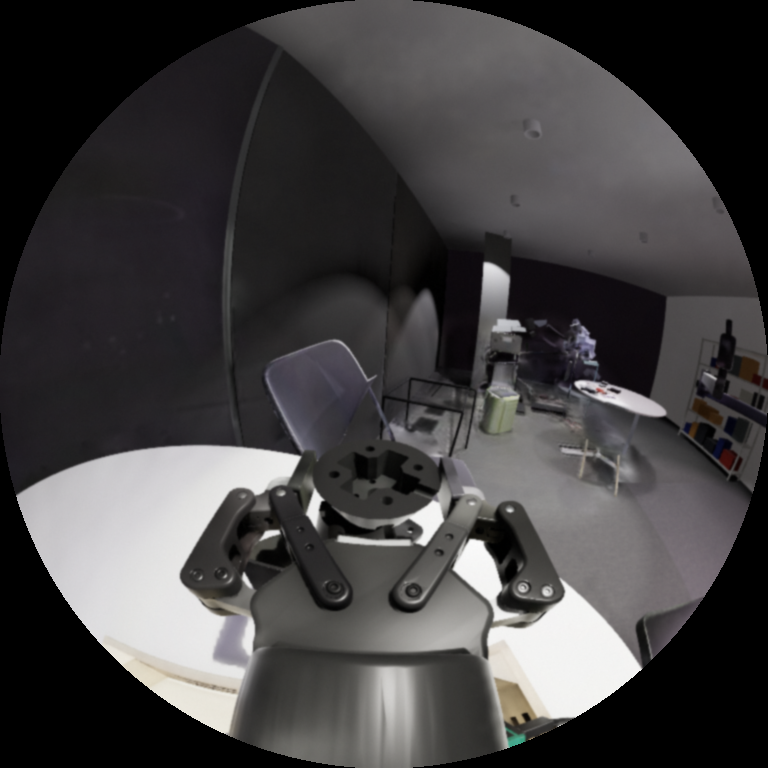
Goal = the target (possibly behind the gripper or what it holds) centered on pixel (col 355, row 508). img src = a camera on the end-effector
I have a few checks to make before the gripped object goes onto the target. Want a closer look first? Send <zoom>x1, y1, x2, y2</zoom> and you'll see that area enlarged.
<zoom>250, 400, 450, 600</zoom>
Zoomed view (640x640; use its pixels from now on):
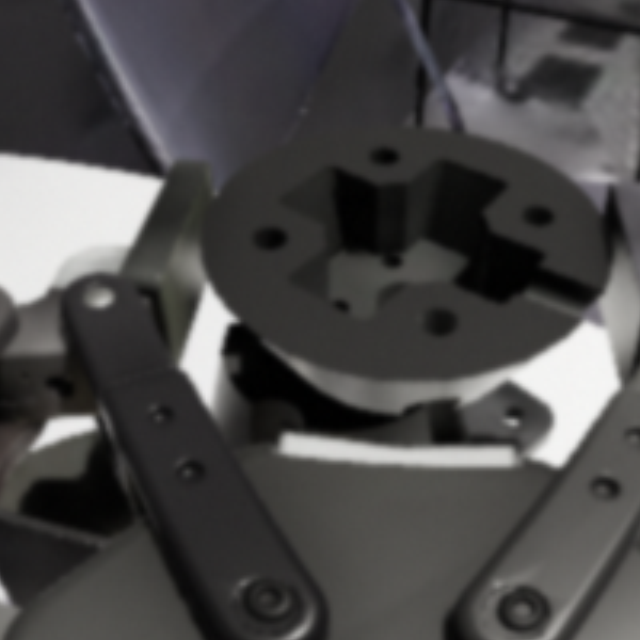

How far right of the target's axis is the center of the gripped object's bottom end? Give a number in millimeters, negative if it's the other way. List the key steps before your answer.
Bottom at [402, 325], target at [336, 346]
Gap along the axis ≈ 10.1 mm
Pushed straight on, it lands at [400, 361]
Its miss has a component of 64.6 px right
Scale that way ≈ 4.9 px/mm
Offset = 64.6 / 4.9 = 13.2 mm
So: +13.2

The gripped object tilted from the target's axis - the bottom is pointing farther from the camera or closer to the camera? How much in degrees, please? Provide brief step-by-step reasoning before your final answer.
If it were straight, the gripped object would be seen about 47° from end-on
It's seen about 46° from end-on
Its top leans 47 - 46 = 1° closer to the camera, so its bottom points farther from the camera
So: 1 degree farther

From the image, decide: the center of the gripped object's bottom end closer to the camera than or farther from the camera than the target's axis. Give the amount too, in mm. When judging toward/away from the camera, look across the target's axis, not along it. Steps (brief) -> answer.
Bottom at [402, 325], target at [336, 346]
Gap along the axis ≈ 10.1 mm
Pushed straight on, it lands at [400, 361]
Its miss has a component of 12.1 px closer to the camera
Scale that way ≈ 3.33 px/mm
Offset = 12.1 / 3.33 = 3.6 mm
So: 3.6 mm closer

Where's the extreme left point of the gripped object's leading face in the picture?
[279, 320]

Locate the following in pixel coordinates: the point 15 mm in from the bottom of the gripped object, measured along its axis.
[405, 269]

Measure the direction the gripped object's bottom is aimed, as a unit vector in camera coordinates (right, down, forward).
[-0.05, 0.95, 0.32]

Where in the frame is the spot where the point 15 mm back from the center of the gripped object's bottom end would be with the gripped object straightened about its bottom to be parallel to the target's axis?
[406, 268]
